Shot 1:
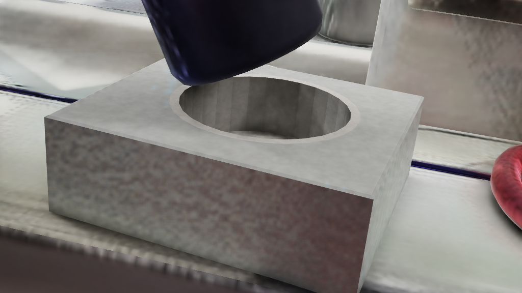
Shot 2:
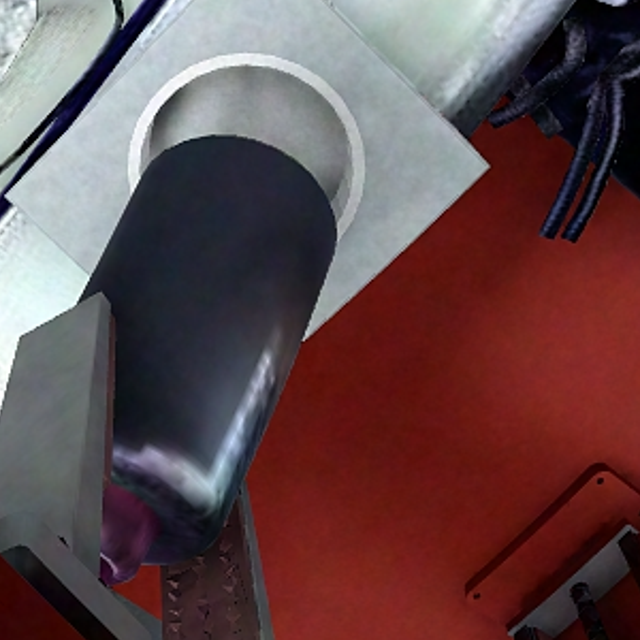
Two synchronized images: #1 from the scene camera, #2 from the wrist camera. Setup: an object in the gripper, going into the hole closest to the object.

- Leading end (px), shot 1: [250, 52]
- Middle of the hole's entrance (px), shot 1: [265, 104]
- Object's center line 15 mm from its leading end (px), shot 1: [233, 10]
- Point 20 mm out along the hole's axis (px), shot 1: [270, 48]
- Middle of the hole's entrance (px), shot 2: [246, 171]
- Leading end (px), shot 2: [238, 213]
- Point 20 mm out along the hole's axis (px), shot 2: [244, 190]
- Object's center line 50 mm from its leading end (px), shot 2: [178, 351]
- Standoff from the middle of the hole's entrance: 18.3 mm
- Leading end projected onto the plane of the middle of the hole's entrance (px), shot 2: [240, 193]
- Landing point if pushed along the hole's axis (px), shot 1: [246, 104]
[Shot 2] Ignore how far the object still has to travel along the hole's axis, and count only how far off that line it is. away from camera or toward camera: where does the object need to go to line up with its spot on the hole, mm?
toward camera, 6.6 mm
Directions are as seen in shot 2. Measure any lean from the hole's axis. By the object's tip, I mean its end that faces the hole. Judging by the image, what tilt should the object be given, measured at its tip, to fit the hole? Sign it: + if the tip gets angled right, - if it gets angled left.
-11°
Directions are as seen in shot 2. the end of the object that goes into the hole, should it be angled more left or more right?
left
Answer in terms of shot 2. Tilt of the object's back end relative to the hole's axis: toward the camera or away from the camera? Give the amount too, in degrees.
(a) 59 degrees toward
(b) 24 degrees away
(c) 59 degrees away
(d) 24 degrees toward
b
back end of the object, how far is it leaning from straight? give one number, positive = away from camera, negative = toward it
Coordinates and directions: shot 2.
+24°
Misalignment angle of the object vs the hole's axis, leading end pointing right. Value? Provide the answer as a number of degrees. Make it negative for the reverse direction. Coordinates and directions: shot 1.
26
